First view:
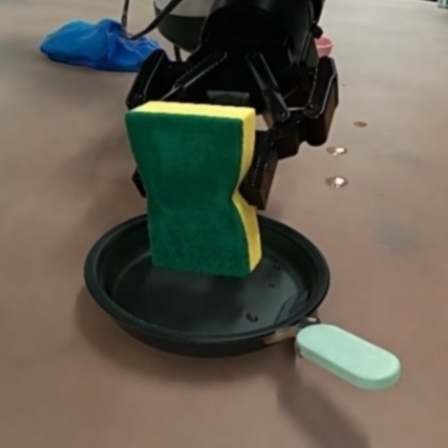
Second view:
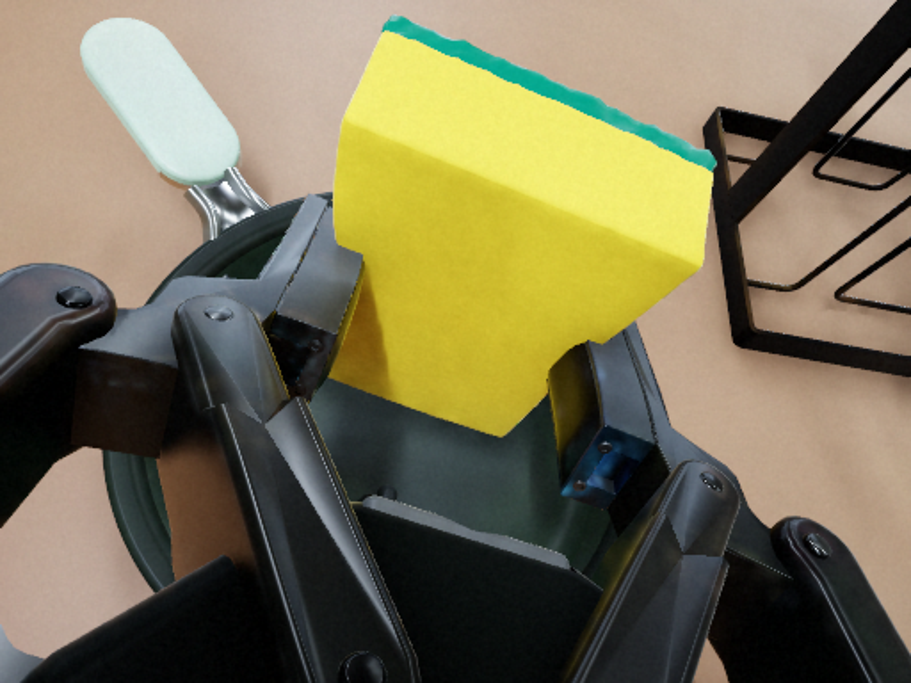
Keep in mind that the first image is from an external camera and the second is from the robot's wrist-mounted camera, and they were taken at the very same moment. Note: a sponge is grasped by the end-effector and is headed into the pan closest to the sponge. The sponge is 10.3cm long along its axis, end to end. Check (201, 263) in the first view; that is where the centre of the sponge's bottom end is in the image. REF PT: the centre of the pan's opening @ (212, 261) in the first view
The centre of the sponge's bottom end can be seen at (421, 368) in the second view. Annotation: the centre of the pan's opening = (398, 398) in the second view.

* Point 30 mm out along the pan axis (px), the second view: (412, 353)
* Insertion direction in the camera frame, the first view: [-0.11, 0.80, 0.58]

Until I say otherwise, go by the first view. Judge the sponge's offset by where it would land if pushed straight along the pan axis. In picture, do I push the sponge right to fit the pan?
Yes

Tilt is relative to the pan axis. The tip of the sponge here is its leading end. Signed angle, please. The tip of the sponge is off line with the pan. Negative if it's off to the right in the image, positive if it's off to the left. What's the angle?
-6°

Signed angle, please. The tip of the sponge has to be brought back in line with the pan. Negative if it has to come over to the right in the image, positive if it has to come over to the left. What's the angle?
6°
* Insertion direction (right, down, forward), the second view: [-0.19, 0.47, 0.86]
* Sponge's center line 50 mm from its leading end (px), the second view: (473, 289)
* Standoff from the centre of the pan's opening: 3 mm
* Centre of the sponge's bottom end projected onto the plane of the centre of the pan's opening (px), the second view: (419, 373)
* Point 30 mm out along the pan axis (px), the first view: (213, 223)

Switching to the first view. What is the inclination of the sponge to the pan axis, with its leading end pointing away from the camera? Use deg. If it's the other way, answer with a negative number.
-3

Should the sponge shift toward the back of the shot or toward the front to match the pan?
Toward the back

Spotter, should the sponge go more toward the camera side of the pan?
No
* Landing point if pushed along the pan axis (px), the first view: (201, 267)
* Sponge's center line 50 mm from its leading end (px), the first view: (194, 194)

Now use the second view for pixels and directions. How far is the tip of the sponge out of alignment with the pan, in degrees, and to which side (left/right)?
7 degrees, left
